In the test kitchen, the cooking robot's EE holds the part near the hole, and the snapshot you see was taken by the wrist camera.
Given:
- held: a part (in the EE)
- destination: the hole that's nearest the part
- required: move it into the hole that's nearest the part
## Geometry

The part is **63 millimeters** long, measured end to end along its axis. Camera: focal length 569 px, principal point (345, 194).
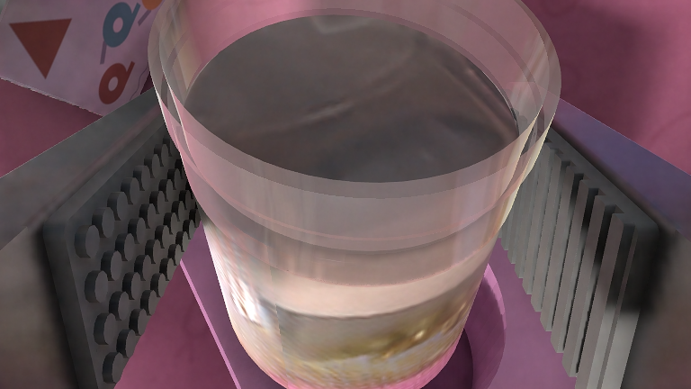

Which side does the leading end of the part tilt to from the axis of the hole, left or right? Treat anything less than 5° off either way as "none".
none
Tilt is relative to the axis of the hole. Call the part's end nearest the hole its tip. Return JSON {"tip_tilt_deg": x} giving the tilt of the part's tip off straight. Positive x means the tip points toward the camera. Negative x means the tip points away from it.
{"tip_tilt_deg": 6}
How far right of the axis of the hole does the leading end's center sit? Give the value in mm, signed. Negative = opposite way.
-9.6
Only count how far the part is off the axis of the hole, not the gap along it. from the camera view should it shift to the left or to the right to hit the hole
to the right
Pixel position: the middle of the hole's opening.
(385, 298)
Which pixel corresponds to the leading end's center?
(344, 282)
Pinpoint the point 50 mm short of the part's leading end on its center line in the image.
(348, 106)
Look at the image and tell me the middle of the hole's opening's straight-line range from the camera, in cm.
13.2 cm
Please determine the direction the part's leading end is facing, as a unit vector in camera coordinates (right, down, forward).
[-0.02, 0.65, 0.76]
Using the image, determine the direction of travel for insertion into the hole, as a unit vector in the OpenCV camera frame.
[-0.02, 0.56, 0.83]
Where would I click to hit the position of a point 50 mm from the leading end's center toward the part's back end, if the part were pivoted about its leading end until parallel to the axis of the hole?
(350, 133)
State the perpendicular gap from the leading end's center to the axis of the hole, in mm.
9.6 mm
